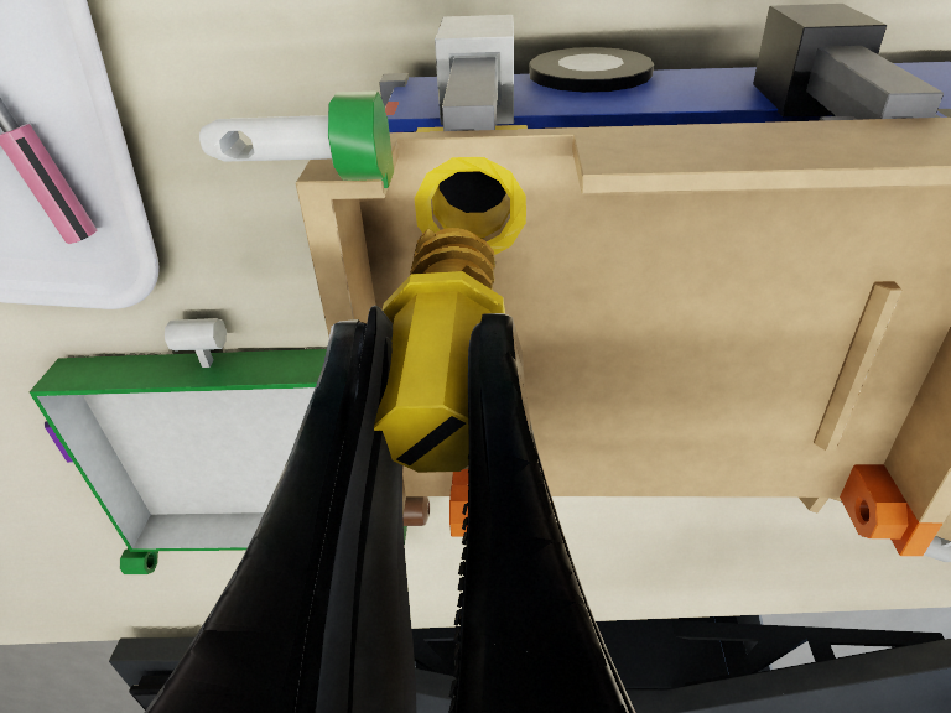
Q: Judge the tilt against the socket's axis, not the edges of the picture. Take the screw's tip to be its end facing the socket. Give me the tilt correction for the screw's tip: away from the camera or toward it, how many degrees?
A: Away from the camera, 9°

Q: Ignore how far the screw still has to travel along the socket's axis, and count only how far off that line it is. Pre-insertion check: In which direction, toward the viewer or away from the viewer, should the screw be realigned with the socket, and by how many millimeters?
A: Toward the viewer, 2.0 mm

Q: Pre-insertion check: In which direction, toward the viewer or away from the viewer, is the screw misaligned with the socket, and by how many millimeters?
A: Away from the viewer, 2.0 mm

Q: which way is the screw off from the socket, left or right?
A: left
